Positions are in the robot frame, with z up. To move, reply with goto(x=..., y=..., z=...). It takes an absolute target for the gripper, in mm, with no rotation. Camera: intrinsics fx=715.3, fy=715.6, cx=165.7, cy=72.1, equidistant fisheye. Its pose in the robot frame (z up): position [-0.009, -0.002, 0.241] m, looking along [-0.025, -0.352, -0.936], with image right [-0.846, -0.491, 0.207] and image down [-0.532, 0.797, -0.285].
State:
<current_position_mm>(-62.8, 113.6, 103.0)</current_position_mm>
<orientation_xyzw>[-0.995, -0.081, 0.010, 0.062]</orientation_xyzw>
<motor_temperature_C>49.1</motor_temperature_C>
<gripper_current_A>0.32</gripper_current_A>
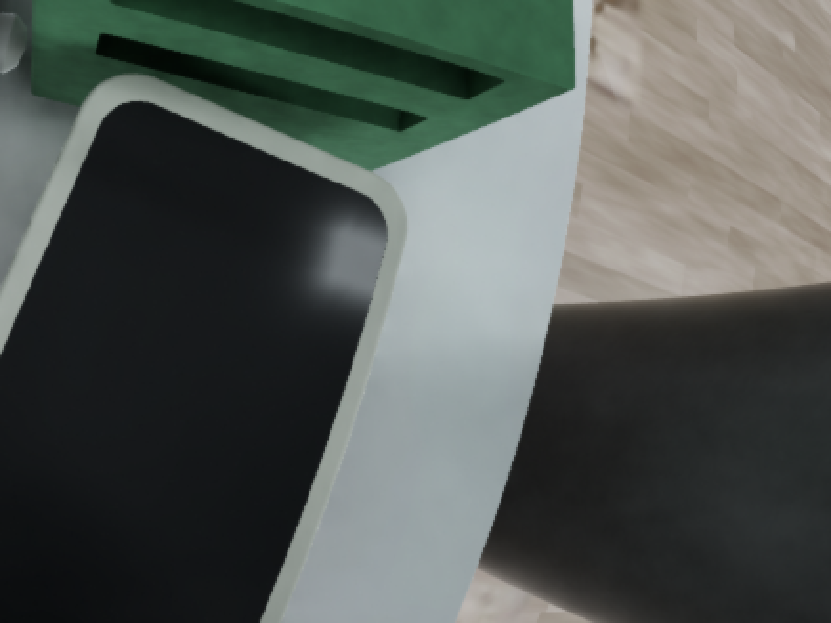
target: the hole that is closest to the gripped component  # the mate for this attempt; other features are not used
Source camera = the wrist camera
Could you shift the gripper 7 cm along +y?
goto(x=-62.8, y=183.6, z=103.0)
